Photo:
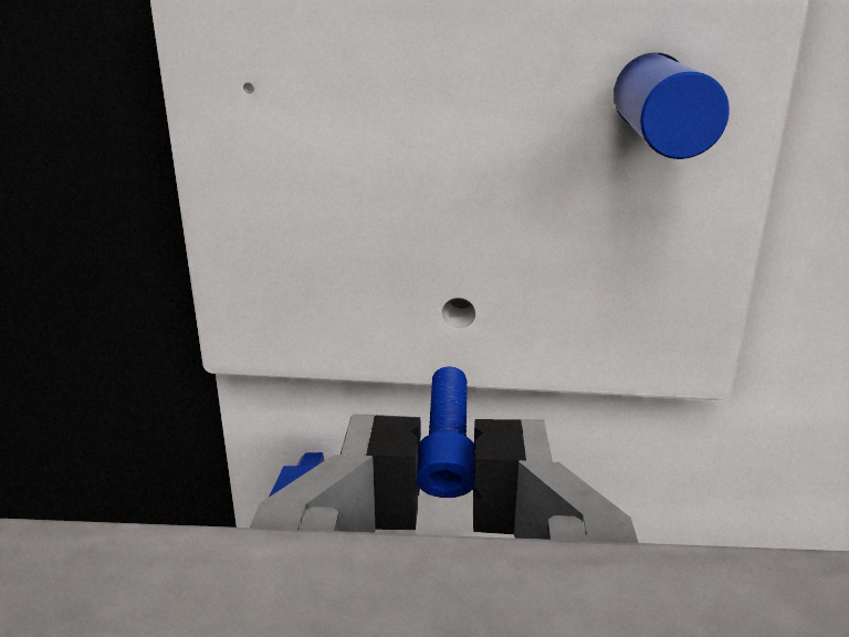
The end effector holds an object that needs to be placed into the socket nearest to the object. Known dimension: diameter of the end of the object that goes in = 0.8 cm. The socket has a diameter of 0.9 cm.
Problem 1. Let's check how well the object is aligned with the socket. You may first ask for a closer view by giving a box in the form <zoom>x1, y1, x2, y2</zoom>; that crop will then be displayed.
<zoom>330, 220, 590, 480</zoom>
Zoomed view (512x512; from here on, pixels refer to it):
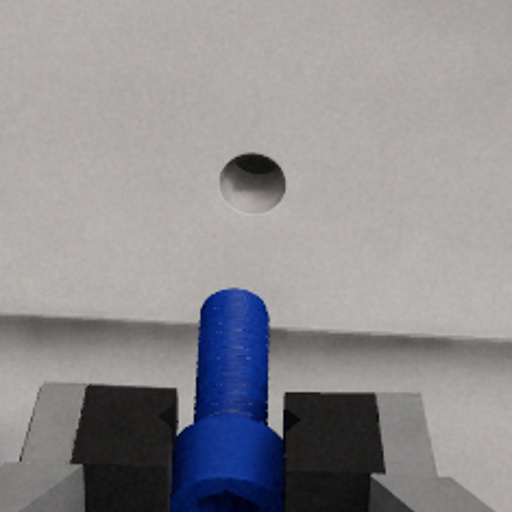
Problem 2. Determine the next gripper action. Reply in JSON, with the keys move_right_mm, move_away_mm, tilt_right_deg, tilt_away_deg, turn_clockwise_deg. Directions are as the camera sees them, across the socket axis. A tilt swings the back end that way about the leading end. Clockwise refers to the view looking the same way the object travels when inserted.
{"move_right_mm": -0.4, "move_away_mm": -1.7, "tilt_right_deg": -5, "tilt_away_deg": -18, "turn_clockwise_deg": 0}
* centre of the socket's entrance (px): [252, 184]
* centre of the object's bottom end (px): [234, 312]
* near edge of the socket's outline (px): [257, 154]
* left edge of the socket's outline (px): [220, 179]
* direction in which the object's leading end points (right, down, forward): [0.05, -0.67, 0.74]
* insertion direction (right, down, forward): [0.11, -0.41, 0.91]
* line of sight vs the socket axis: 24 deg
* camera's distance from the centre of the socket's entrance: 19.6 cm
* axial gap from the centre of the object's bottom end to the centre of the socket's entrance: 33.2 mm
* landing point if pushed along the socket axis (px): [253, 195]
